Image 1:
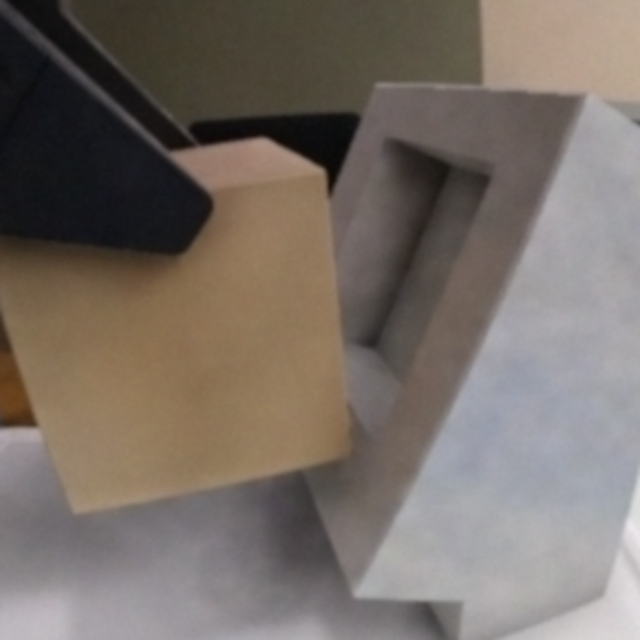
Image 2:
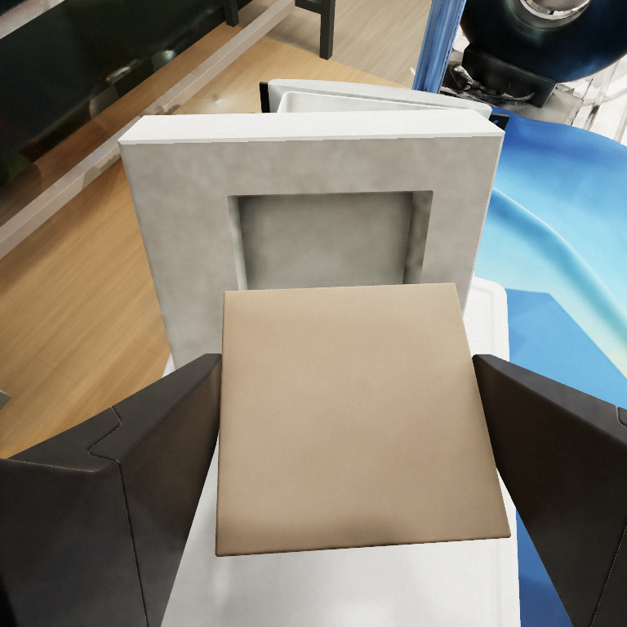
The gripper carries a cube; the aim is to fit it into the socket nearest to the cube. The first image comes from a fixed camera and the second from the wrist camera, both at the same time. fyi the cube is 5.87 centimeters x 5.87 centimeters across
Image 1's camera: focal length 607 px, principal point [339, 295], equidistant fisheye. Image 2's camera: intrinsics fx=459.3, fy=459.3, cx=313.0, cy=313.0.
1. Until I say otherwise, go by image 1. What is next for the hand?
Swing the cube's rear end 27° toward the top of the picture and 5° nearer to the camera, pivoting on its leading end. Shift the cube 8.2 mm toward the top of the picture and 1.6 mm nearer to the camera. Then slide it straight in.
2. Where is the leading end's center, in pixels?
[303, 278]
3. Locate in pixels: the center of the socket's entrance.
[382, 266]
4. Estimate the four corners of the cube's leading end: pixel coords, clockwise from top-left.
[265, 137], [325, 168], [353, 457], [290, 342]
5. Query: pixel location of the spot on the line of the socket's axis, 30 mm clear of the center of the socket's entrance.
[262, 226]
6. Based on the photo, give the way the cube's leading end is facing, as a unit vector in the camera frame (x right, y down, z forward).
[0.95, -0.19, 0.24]
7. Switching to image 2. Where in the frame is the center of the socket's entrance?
[329, 281]
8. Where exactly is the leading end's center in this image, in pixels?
[333, 333]
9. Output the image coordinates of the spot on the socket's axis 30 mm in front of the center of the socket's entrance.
[337, 338]
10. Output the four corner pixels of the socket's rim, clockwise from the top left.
[226, 195], [433, 190], [410, 348], [246, 353]
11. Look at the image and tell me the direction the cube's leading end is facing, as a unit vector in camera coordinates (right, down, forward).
[-0.06, -0.90, 0.44]
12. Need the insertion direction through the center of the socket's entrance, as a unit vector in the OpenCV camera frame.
[-0.04, -0.59, 0.81]
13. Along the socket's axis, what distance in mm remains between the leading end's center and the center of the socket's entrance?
16.9 mm
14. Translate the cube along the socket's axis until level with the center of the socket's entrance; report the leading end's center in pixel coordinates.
[329, 302]
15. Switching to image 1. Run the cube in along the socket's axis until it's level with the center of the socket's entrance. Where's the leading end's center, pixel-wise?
[368, 298]
